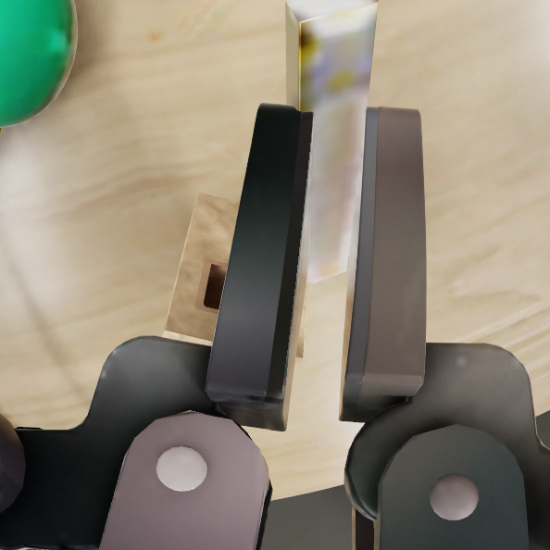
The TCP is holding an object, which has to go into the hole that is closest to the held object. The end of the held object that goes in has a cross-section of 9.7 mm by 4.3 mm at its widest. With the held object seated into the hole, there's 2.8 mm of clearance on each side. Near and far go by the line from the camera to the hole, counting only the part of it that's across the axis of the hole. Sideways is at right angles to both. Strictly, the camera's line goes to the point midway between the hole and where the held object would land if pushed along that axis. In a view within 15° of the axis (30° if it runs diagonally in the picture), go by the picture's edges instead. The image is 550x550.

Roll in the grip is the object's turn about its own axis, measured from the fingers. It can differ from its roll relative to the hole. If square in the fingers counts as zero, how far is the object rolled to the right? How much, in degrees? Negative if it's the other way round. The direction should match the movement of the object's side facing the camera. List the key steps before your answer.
Across its leading end, its midline runs from (293, 279) to (342, 264)
Square in the fingers, that would run from (291, 270) to (344, 273)
So it's rolled about 25° to the right
Answer: 25
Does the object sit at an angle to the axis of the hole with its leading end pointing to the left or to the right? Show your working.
Leading end at (318, 272)
50 mm back along its center line: (326, 52)
If it were straight, that would be at (432, 64)
The difference has a component of 101.4 px to the left
At about 8.45 px/mm, that's 101.4 / 8.45 = 12.0 mm
Its back end leans asin(12.0 / 50) = 14° that way, so its leading end points to the right
Answer: right
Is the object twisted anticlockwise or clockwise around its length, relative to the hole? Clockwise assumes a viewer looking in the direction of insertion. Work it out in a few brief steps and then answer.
Across its leading end, its midline runs from (293, 279) to (342, 264)
Matched to the hole, that would run from (291, 271) to (344, 273)
So it's rolled about 24° anticlockwise
Answer: anticlockwise
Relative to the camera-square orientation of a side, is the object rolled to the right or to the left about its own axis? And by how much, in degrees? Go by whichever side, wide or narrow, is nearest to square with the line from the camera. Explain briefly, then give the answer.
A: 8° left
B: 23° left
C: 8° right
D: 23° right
Across its leading end, its midline runs from (293, 279) to (342, 264)
Square to the camera, that would run from (291, 271) to (344, 273)
So it's rolled about 23° to the right
Answer: D
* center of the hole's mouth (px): (245, 293)
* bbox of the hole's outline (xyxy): [202, 263, 286, 322]
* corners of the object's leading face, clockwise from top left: (289, 270), (337, 255), (347, 274), (297, 289)
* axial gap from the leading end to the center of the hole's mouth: 13.3 mm
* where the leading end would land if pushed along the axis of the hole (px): (299, 303)
